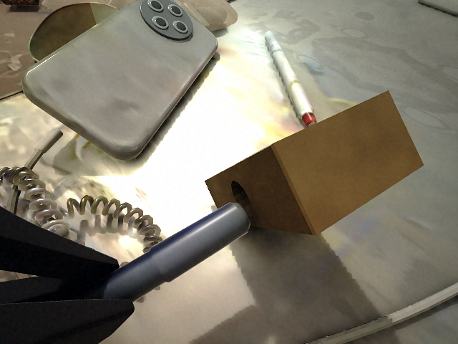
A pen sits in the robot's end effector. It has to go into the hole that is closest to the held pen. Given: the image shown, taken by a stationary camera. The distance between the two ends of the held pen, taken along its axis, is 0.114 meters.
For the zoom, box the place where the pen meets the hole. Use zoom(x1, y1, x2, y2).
zoom(120, 120, 310, 310)
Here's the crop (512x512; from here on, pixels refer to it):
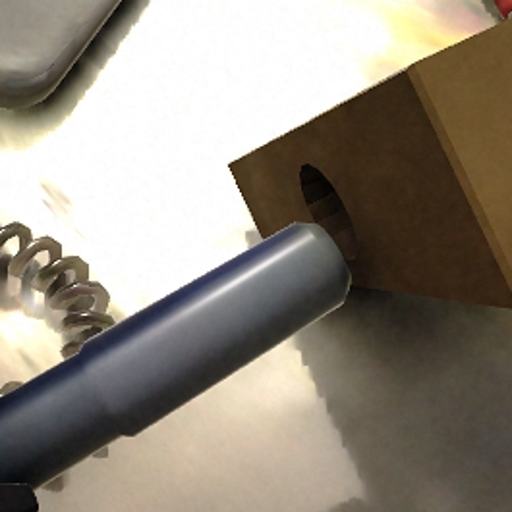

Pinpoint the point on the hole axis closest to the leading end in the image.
[312, 220]

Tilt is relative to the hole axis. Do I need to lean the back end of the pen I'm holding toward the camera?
Yes.

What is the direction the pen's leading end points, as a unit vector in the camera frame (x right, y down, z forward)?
[0.85, -0.45, 0.28]

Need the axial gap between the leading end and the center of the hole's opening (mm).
2.5 mm

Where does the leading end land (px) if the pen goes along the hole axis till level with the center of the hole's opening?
[347, 246]

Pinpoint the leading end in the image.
[332, 254]

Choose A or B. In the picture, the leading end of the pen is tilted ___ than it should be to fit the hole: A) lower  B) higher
B

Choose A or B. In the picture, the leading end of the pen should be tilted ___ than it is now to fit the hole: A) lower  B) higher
A

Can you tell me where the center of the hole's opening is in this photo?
[327, 212]
